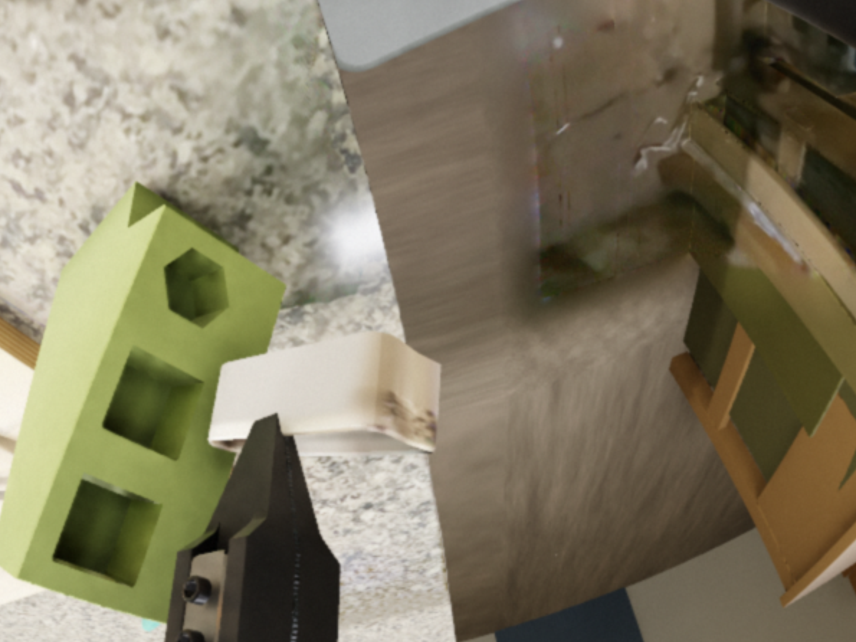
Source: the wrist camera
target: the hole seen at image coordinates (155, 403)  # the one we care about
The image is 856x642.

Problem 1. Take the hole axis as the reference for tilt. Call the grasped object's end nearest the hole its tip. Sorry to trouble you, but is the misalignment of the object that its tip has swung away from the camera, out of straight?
No
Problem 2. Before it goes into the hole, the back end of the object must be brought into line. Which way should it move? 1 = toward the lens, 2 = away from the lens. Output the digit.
1
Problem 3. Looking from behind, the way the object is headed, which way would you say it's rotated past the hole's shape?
Counterclockwise.
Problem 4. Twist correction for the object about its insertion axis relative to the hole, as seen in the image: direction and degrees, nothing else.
clockwise 7°
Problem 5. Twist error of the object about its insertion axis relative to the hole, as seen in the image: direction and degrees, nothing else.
counterclockwise 7°
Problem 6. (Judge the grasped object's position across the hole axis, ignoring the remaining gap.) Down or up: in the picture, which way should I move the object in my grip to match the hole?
up
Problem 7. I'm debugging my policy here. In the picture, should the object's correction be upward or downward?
Upward
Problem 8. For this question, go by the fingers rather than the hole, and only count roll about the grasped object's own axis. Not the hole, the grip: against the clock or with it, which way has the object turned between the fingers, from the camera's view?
against
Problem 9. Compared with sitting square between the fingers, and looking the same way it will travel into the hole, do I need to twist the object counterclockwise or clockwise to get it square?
clockwise
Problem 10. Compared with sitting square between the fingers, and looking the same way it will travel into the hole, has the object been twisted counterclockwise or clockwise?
counterclockwise
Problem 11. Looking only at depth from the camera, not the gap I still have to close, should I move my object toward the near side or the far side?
Toward the near side.
